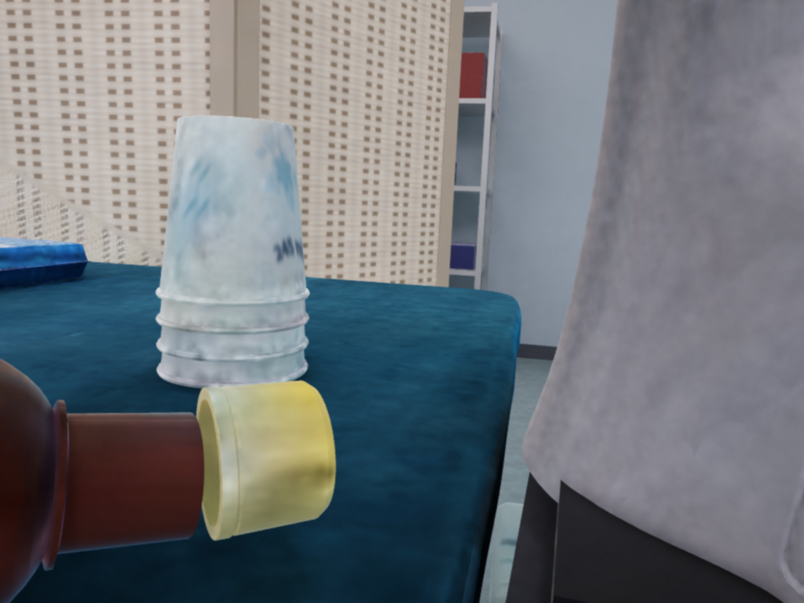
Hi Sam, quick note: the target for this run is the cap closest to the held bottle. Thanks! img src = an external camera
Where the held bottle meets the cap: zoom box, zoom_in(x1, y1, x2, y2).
zoom_in(0, 333, 270, 603)
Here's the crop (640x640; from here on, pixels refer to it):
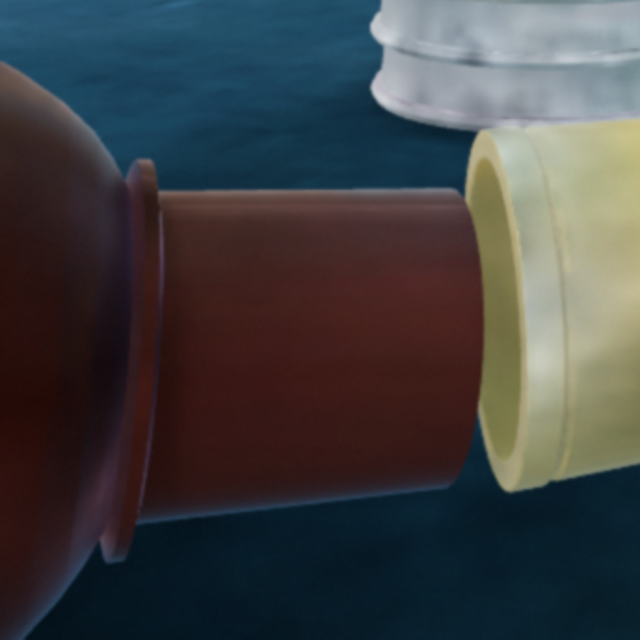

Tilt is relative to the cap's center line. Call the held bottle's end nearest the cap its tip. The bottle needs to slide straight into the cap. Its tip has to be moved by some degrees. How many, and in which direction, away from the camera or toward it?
7 degrees, toward the camera.

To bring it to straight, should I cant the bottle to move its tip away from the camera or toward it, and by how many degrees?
Tip toward the camera, 7°

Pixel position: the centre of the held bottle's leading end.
(446, 334)

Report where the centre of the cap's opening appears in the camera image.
(492, 306)

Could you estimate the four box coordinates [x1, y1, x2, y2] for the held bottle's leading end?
[410, 188, 487, 487]

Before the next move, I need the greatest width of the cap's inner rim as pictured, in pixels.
303 px

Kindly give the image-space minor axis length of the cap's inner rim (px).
49 px

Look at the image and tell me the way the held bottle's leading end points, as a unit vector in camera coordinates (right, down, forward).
[0.84, 0.08, 0.54]

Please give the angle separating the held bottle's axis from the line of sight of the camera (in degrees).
75°

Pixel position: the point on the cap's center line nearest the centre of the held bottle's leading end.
(444, 313)

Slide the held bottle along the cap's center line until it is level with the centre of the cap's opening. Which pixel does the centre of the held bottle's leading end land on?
(494, 327)

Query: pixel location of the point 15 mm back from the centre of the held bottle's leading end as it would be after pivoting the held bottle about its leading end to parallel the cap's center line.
(254, 363)
